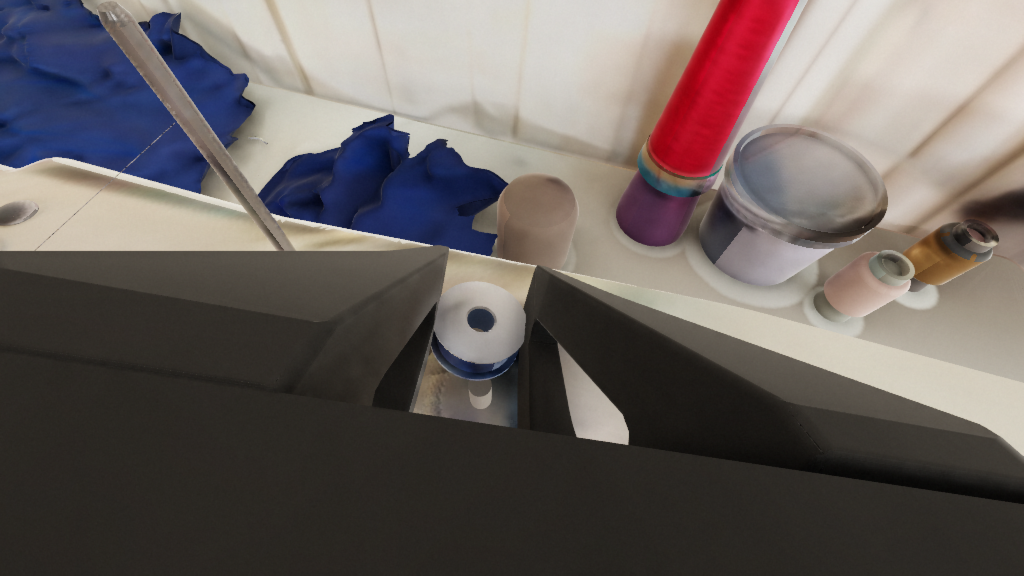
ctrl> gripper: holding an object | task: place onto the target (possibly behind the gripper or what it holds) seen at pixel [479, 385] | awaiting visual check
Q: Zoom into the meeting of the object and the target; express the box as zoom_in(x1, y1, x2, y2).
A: zoom_in(410, 260, 580, 430)
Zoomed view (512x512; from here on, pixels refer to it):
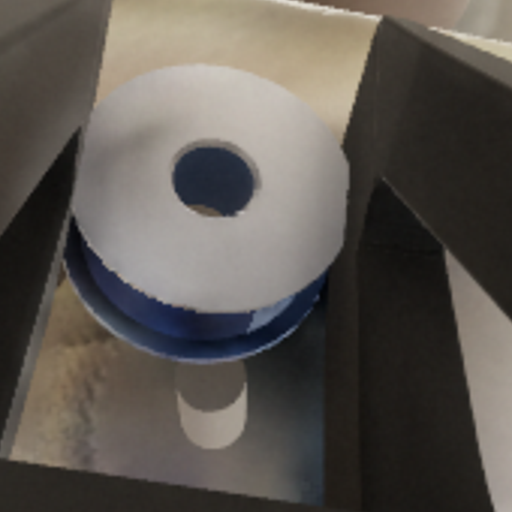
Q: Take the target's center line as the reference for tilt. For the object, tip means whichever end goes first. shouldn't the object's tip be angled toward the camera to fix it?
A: no
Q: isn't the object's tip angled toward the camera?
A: yes
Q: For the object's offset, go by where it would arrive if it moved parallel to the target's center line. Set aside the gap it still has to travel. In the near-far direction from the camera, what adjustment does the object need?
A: Move it nearer the camera.
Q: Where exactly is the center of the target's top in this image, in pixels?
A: x=210, y=376
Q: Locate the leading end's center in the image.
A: x=196, y=238
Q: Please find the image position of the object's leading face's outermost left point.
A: x=59, y=237
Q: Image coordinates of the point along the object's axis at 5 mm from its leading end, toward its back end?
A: x=206, y=205
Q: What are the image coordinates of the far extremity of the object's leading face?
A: x=185, y=126
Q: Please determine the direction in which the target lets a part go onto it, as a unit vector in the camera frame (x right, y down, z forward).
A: [-0.04, 0.48, 0.87]
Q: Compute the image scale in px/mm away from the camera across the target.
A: 12.5
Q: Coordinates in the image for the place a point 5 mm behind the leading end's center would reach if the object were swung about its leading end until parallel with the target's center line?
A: x=194, y=212
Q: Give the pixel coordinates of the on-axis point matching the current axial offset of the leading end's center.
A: x=208, y=354
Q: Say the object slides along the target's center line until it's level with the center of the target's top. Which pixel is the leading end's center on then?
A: x=198, y=264
